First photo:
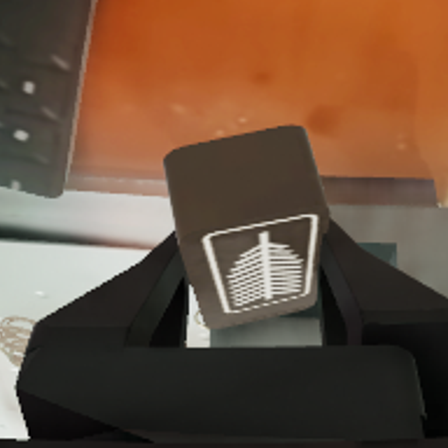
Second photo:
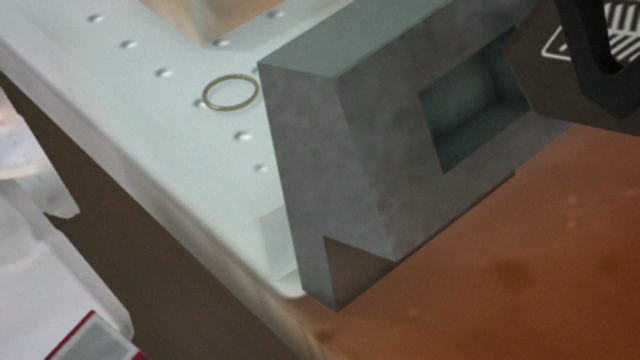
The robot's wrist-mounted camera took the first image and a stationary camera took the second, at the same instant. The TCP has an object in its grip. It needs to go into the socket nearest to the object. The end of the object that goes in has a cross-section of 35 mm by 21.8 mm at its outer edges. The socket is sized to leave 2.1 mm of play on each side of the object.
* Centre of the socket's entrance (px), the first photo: [337, 279]
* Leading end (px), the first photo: [253, 287]
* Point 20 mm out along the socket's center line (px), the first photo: [342, 257]
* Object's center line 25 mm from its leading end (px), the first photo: [249, 258]
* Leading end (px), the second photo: [543, 42]
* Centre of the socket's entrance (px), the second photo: [479, 99]
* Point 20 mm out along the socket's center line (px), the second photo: [532, 109]
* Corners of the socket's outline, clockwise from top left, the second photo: [417, 92], [514, 24], [536, 105], [443, 175]
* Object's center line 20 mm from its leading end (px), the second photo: [599, 50]
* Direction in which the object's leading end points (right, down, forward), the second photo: [-0.62, -0.18, 0.76]
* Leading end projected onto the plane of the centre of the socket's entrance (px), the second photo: [539, 42]
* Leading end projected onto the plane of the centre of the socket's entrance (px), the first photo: [253, 289]
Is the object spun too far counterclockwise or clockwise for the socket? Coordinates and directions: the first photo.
Counterclockwise
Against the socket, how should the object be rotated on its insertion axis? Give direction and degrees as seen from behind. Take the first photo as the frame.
Clockwise 14°
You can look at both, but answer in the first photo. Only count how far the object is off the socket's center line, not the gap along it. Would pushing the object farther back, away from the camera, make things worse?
No
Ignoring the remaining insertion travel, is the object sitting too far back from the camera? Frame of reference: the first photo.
No.
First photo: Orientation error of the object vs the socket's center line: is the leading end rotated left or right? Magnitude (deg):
1° right
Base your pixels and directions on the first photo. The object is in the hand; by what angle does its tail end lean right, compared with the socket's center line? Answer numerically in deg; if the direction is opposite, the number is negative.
-1
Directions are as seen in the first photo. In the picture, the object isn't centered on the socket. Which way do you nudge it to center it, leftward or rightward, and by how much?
Rightward, 26 mm
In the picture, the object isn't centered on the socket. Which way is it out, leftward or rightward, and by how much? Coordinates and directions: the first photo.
Leftward, 26 mm
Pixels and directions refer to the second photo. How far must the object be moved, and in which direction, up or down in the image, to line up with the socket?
18 mm down
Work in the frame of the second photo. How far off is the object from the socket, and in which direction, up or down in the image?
18 mm up
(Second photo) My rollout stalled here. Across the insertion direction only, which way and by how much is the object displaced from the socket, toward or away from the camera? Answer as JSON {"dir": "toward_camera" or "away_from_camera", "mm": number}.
{"dir": "away_from_camera", "mm": 20}
